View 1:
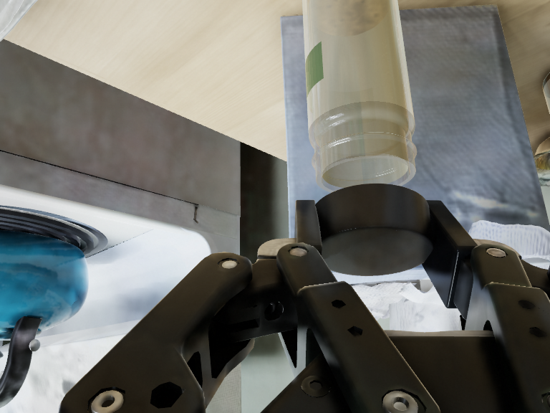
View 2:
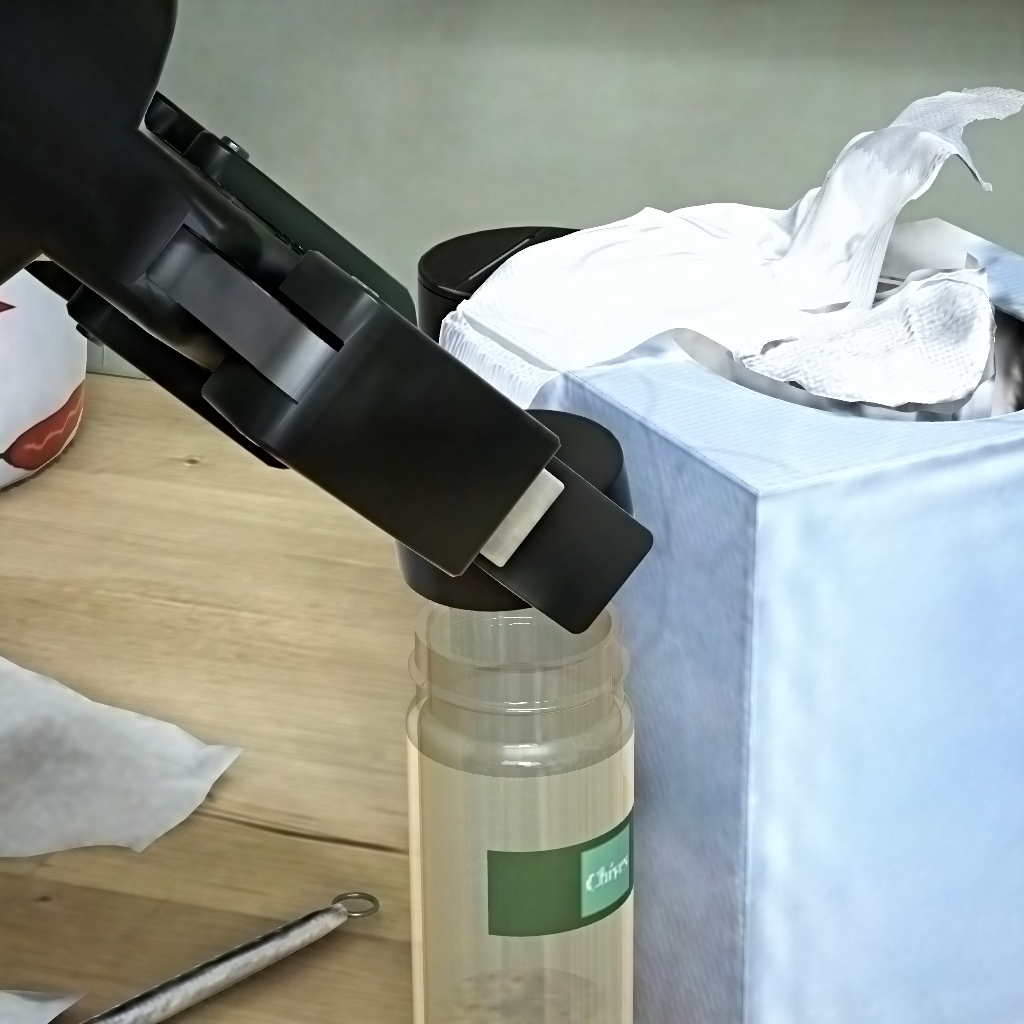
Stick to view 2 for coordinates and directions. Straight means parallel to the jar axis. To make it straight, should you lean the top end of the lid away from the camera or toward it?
away
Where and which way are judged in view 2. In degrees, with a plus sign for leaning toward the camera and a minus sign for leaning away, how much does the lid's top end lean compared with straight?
+7.5°
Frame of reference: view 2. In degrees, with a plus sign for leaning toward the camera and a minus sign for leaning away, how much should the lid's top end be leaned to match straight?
-7.5°
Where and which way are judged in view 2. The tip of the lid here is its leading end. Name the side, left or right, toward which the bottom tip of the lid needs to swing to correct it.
left
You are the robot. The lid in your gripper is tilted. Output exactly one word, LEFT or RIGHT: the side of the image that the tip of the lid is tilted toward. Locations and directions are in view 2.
RIGHT
